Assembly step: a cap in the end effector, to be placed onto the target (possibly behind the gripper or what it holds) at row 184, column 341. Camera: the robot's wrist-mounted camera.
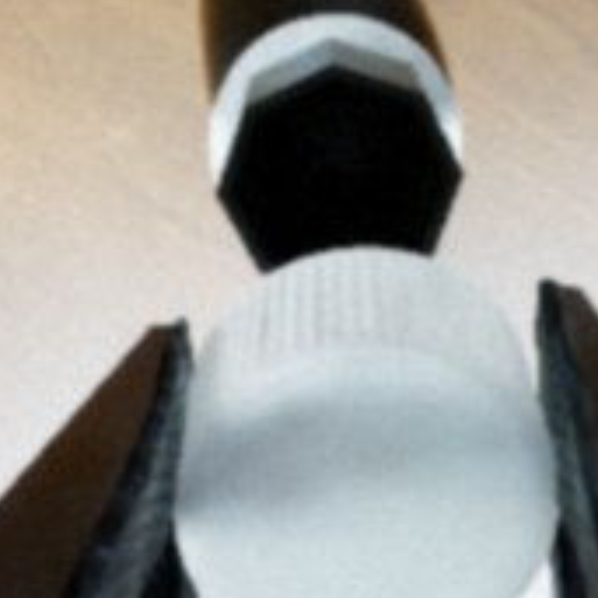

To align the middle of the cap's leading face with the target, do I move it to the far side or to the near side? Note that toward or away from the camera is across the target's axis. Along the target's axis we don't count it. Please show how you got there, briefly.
Leading end at (362, 403), target at (341, 184)
Gap along the axis ≈ 18.1 mm
Pushed straight on, it lands at (353, 315)
Its miss has a component of 130.9 px to the far side
Scale that way ≈ 9.01 px/mm
Offset = 130.9 / 9.01 = 14.5 mm
=> Near side
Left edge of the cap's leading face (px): (190, 422)
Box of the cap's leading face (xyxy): [189, 246, 529, 548]
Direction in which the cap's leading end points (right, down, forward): [-0.08, -0.27, 0.96]
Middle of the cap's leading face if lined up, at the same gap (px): (348, 252)
